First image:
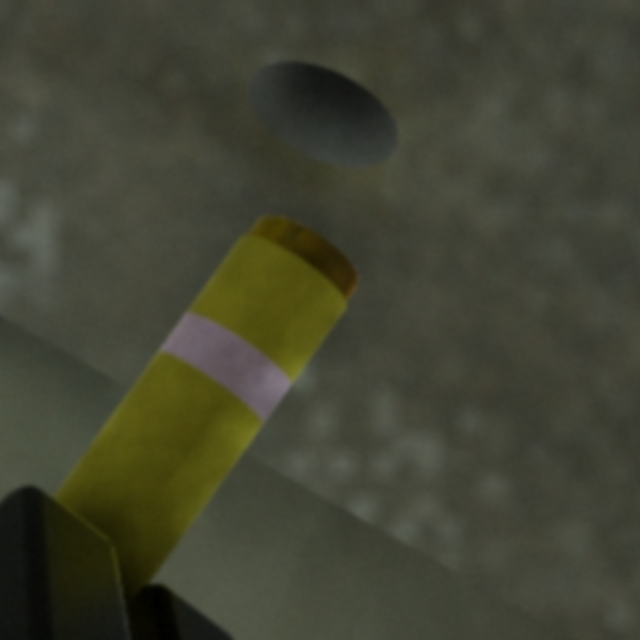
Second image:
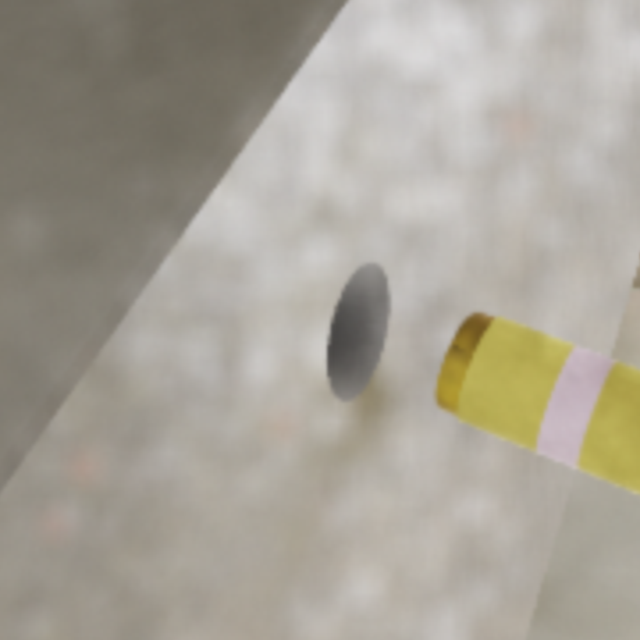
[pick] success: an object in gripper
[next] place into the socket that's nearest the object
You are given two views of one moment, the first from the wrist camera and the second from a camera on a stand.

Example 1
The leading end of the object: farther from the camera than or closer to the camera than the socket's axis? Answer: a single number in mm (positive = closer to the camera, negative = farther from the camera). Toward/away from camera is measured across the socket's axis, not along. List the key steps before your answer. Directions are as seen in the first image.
The first image: leading end at (310, 247), socket at (321, 116)
The second image: leading end at (454, 357), socket at (360, 331)
Let g be the gap along the axis, d the offset away from the first image's camera, and s the offset to the right in the first image
s ≈ 3.3 mm
In the first image it looks 7.4 mm out along the axis: 0.84 g + 0.54 d - 0.01 s = 7.4
In the second image it looks 0.8 mm across the axis (down is positive): 0.52 d - 0.85 s = 0.8
Solving: g = 4.4 mm, d = 6.9 mm
=> -6.9

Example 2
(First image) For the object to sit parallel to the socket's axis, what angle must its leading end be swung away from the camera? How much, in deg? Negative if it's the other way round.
11

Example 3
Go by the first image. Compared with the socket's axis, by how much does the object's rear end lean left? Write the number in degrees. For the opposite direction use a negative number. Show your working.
Leading end at (310, 247)
10 mm back along its center line: (220, 372)
If it were straight, that would be at (241, 375)
The difference has a component of 19.0 px left
At about 16.12 px/mm, that's 19.0 / 16.12 = 1.2 mm
Its rear end leans asin(1.2 / 10) = 7° that way, so its leading end points right
=> 7
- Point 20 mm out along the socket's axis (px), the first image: (166, 394)
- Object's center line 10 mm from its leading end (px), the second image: (581, 407)
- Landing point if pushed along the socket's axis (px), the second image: (399, 348)
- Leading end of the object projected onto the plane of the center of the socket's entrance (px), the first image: (340, 192)

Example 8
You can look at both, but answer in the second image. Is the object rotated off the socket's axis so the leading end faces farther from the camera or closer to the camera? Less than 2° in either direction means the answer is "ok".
Closer

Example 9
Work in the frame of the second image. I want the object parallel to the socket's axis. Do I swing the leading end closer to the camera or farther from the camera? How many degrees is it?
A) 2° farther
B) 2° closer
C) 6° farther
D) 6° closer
C
